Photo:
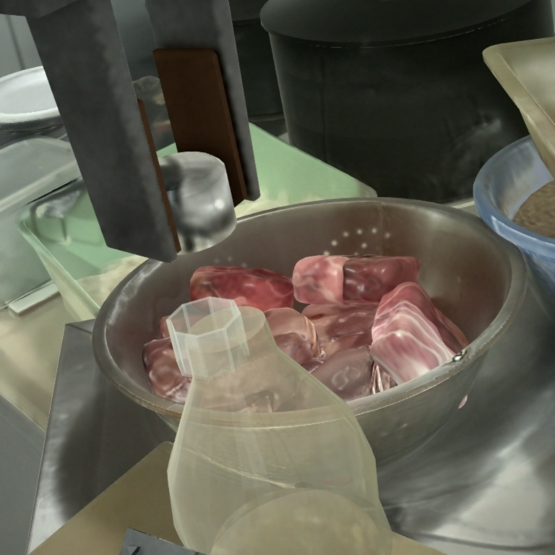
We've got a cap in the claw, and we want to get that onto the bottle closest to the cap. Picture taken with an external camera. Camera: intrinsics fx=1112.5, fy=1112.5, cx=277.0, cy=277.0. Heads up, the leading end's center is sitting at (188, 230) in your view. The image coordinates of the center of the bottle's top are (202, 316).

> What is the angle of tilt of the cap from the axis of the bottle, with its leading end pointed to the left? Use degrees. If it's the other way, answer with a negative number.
-0.7
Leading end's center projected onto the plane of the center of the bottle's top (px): (209, 319)
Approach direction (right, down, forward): [0.16, 0.85, 0.50]
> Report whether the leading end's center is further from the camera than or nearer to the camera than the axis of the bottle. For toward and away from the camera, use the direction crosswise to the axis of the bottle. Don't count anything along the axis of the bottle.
Nearer
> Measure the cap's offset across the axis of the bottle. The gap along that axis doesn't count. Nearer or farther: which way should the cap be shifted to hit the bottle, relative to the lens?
Farther
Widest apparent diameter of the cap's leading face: 98 px
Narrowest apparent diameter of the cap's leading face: 44 px
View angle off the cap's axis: 63.1°
